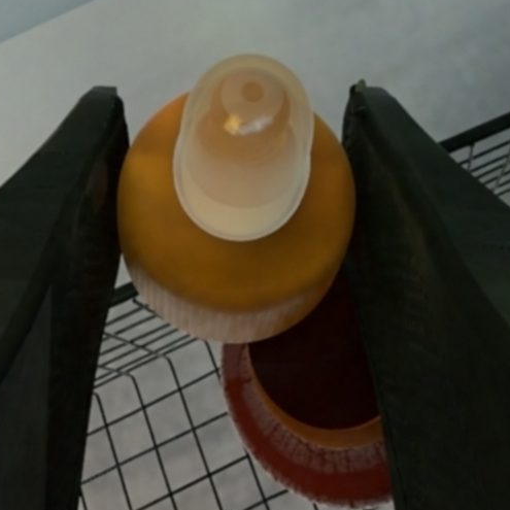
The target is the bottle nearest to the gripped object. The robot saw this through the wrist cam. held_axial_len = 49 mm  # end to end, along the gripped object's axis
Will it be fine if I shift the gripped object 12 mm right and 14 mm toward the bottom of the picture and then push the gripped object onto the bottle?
Not yet. Tilt the gripped object's top 12° left, pivoting on its leading end. Then make that move, and guide it straight on.
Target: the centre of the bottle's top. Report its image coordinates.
[328, 334]
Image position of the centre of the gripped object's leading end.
[231, 223]
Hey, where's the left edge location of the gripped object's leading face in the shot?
[120, 222]
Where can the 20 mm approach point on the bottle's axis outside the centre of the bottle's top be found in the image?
[317, 314]
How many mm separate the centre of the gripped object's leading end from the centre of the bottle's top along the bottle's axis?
Unclear when looking along the axis: probably 2 to 15 mm. A look from the side would settle it.
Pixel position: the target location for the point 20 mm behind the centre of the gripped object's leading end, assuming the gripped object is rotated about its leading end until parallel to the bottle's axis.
[203, 182]
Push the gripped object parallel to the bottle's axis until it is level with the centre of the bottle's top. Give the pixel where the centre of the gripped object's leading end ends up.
[245, 242]
